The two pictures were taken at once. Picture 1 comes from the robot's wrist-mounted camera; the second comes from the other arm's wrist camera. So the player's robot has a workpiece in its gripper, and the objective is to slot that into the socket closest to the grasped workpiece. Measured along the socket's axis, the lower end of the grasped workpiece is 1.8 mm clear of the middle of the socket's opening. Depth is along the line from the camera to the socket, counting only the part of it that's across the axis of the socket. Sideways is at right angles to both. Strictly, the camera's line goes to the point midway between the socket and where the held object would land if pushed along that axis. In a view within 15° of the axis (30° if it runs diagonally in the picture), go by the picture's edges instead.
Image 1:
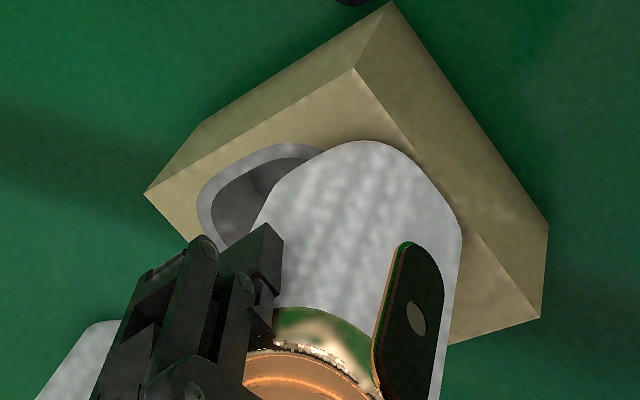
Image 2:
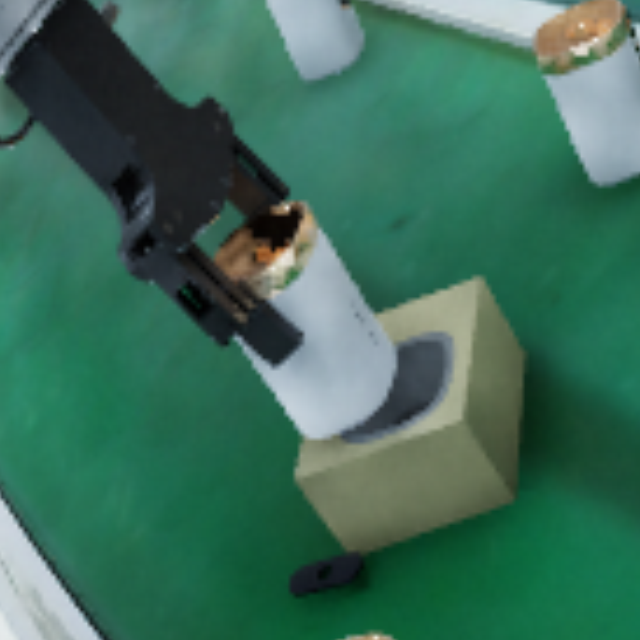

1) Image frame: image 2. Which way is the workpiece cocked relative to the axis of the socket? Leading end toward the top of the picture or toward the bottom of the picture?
Up

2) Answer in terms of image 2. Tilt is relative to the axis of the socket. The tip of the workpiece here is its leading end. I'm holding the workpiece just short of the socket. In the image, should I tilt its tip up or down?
Down

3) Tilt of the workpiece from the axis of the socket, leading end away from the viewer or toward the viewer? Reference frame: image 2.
Toward

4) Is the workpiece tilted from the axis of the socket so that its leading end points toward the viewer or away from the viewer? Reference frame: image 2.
Toward

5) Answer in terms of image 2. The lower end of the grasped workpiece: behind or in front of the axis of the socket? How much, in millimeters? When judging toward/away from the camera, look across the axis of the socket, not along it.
Behind, 14 mm

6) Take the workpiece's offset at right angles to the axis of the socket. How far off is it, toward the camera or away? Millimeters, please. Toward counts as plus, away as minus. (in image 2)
-14 mm
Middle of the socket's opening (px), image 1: (298, 235)
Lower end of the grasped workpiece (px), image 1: (364, 220)
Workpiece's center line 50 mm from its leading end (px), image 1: (321, 352)
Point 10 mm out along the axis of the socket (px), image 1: (287, 256)
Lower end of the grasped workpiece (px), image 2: (350, 393)
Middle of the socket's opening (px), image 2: (395, 386)
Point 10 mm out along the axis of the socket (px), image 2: (384, 367)
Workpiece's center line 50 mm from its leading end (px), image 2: (286, 295)
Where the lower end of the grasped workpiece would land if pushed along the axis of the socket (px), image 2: (352, 396)
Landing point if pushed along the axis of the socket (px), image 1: (365, 216)

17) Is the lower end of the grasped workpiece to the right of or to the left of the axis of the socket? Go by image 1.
Right

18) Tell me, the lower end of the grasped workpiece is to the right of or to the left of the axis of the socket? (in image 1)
Right
